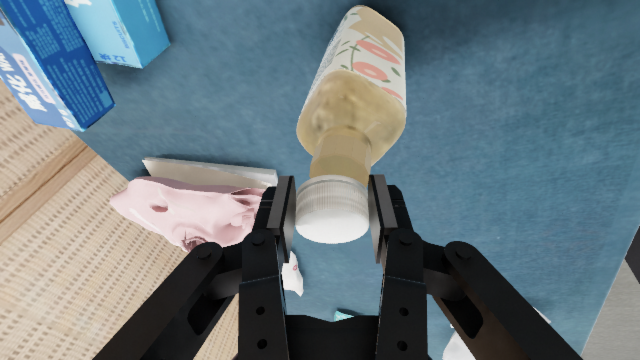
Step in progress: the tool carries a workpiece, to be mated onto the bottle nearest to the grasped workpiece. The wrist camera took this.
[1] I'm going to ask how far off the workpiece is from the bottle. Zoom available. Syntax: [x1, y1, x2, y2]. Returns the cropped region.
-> [280, 120, 390, 230]
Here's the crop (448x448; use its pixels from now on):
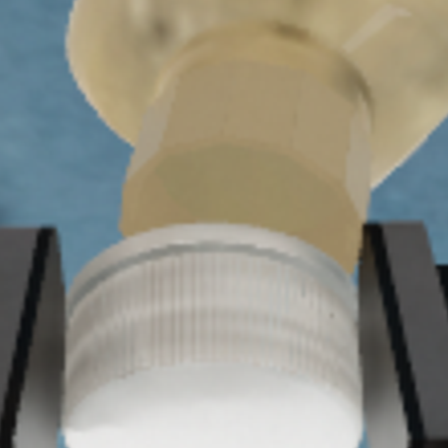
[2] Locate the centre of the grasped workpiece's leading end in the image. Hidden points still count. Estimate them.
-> (210,312)
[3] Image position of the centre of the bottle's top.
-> (239,230)
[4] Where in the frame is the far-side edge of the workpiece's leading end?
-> (193,387)
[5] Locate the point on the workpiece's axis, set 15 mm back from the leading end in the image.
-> (211,414)
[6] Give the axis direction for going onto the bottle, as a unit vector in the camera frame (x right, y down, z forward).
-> [0.18, -0.70, 0.69]
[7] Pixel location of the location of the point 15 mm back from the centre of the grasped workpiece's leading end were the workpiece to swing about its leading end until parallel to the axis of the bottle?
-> (191,404)
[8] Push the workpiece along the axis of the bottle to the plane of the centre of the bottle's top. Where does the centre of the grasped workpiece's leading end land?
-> (220,265)
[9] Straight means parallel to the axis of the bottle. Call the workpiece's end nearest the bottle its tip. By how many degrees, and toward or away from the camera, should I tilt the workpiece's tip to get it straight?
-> 6 degrees, away from the camera.
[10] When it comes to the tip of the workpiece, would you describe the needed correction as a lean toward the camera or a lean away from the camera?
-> Away
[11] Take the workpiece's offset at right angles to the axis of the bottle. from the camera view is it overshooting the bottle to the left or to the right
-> to the left
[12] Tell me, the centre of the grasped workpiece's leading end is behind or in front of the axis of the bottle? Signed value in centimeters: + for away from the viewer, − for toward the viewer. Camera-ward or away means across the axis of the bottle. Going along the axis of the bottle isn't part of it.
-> +0.7
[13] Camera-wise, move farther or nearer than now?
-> Nearer
